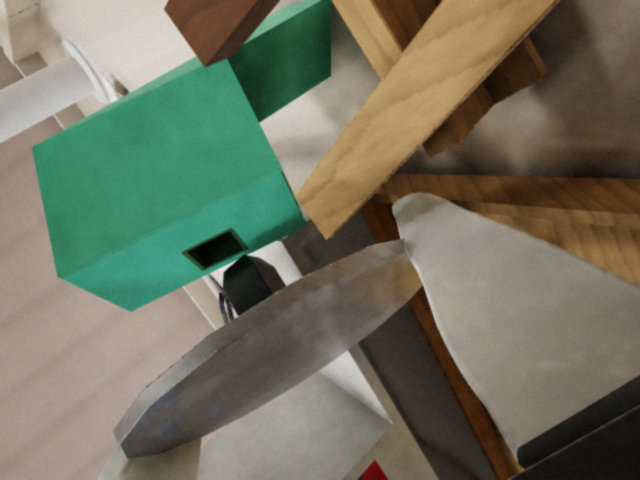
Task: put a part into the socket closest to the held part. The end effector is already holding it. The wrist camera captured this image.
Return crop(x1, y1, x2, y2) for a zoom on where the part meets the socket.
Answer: crop(140, 190, 350, 400)
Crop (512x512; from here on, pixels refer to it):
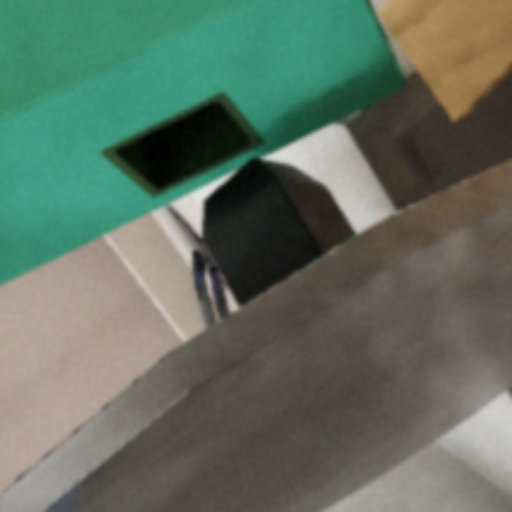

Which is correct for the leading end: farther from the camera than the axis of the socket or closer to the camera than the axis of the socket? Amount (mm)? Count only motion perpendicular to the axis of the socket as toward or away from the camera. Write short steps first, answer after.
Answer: Leading end at (246, 181), socket at (187, 147)
Gap along the axis ≈ 3.2 mm
Pushed straight in, it lands at (236, 154)
Its miss has a component of 24.5 px farther from the camera
Scale that way ≈ 4.91 px/mm
Offset = 24.5 / 4.91 = 5.0 mm
So: 5.0 mm farther

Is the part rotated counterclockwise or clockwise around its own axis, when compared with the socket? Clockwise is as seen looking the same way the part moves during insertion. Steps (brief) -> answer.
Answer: Across its leading end, its midline runs from (217, 206) to (276, 156)
Matched to the socket, that would run from (211, 204) to (281, 158)
So it's rolled about 19° counterclockwise
So: counterclockwise

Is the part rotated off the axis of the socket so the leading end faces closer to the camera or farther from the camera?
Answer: closer

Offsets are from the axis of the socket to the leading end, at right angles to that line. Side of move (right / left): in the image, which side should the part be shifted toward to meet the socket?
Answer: Left

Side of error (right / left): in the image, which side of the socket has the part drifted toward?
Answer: Right

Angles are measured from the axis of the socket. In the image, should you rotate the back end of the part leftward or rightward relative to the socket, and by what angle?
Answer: Leftward, 8°

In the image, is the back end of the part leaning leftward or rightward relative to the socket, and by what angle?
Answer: Rightward, 8°

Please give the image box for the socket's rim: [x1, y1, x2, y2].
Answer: [112, 100, 254, 190]

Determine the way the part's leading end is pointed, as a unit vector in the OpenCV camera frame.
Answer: [-0.53, -0.77, 0.35]

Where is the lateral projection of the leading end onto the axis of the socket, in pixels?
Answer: (197, 175)
